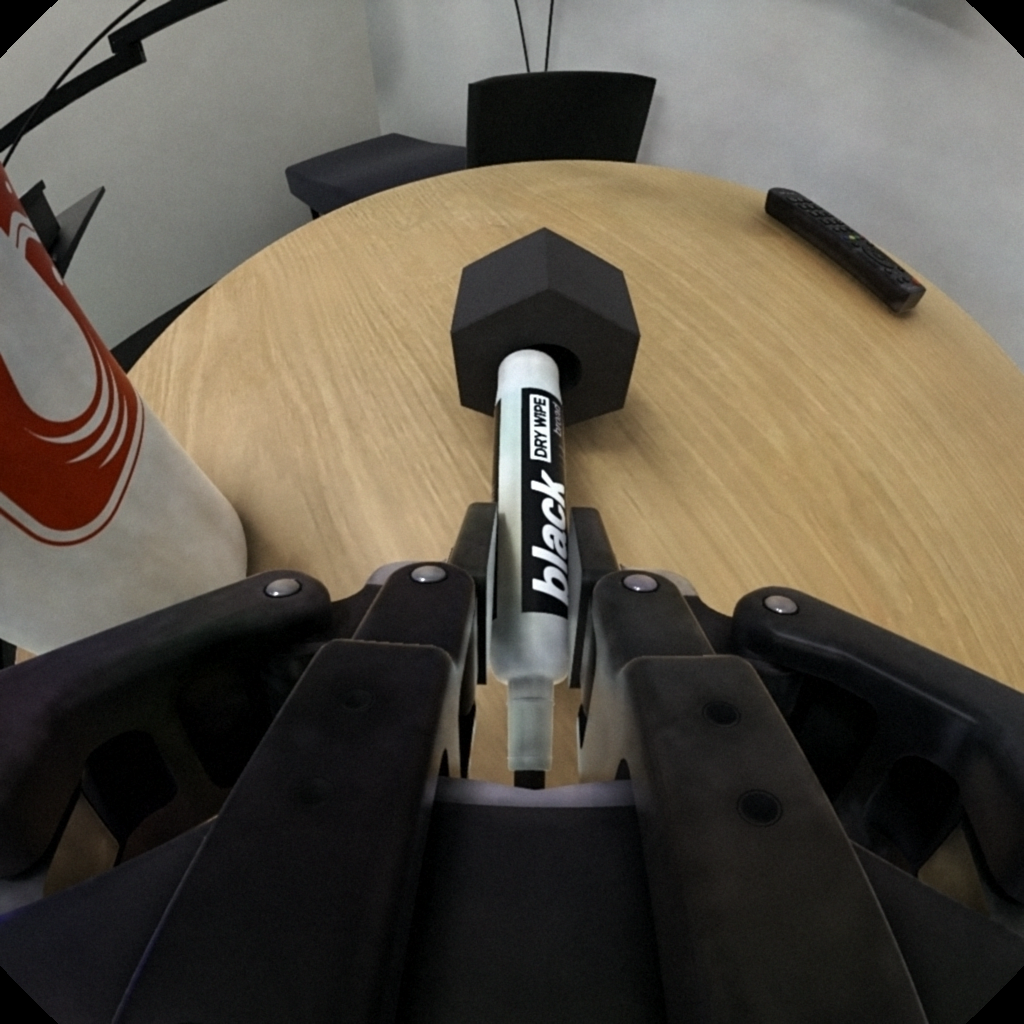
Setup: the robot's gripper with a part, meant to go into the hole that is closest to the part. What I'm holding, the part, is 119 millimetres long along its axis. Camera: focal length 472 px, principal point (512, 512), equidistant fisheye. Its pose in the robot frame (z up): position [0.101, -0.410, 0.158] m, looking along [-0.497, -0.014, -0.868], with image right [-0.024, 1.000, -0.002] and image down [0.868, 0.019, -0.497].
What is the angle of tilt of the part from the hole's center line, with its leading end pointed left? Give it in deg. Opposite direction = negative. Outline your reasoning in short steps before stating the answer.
Leading end at (528, 372)
50 mm back along its center line: (529, 503)
If it were straight, that would be at (527, 512)
The difference has a component of 1.8 px right
At about 4.09 px/mm, that's 1.8 / 4.09 = 0.4 mm
Its back end leans asin(0.4 / 50) = 0° that way
Answer: 0
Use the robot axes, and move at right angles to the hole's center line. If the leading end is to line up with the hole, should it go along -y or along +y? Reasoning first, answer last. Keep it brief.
Move right ≈ 5.0 mm, along [0.00, 1.00, 0.05]
Move to the far side ≈ 1.9 mm, along [0.00, 0.05, -1.00]
y: 5.0 × 1.0 + 1.9 × 0.05 = 5.1 mm
Answer: +y
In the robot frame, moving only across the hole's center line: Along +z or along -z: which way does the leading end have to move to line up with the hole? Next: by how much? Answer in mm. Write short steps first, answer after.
Move right ≈ 5.0 mm, along [0.00, 1.00, 0.05]
Move to the far side ≈ 1.9 mm, along [0.00, 0.05, -1.00]
z: 5.0 × 0.05 + 1.9 × -1.0 = -1.6 mm
Answer: 1.6 mm -z
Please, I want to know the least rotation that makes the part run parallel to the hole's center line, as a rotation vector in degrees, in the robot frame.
[0, 5, 0]
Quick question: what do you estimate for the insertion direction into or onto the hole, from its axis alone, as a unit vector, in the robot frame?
[-1.00, 0.00, 0.00]
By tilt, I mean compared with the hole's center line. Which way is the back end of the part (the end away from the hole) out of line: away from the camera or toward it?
Toward it
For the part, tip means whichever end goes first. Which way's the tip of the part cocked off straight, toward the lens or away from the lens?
Away
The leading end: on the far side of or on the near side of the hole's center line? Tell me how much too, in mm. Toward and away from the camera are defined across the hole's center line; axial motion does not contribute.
1.9 mm to the near side
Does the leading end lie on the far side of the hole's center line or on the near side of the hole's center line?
Near side
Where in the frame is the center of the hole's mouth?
(544, 372)
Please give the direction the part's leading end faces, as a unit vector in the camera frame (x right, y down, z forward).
[0.02, -0.82, 0.57]
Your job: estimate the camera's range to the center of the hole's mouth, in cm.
15.1 cm
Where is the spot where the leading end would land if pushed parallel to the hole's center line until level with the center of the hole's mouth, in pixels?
(528, 368)
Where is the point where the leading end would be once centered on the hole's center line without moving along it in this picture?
(544, 376)
